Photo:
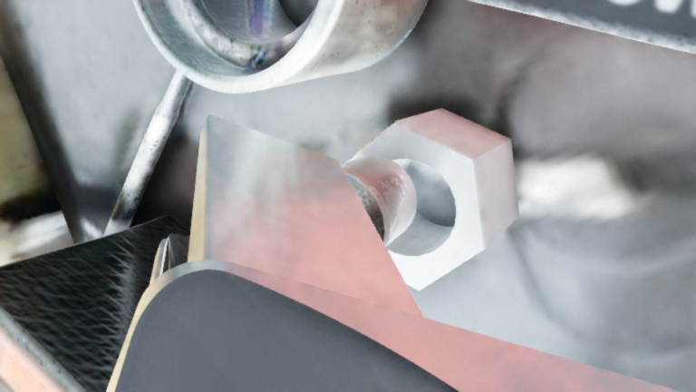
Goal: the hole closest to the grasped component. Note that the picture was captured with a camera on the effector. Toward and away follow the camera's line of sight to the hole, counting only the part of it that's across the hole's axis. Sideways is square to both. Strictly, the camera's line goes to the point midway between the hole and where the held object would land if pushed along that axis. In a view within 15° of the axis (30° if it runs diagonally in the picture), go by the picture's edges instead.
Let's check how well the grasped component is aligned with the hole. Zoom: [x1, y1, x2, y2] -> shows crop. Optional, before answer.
[260, 40, 520, 300]
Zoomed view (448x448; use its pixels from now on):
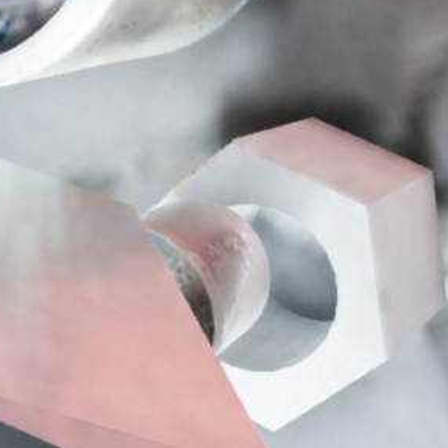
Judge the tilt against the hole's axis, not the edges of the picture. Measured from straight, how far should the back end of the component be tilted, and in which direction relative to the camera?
4°, away from the camera
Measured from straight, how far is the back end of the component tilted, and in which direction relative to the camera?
4°, toward the camera
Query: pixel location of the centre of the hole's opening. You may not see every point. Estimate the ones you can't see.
[252, 289]
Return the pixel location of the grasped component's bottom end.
[196, 273]
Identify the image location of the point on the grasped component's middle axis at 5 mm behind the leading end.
[181, 281]
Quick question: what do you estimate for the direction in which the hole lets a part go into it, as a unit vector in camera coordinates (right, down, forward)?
[0.46, -0.21, 0.86]
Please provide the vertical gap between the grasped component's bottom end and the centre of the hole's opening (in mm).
12 mm
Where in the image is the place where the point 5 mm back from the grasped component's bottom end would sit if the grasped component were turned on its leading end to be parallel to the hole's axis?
[179, 281]
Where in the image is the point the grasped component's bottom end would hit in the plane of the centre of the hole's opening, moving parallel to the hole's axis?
[233, 254]
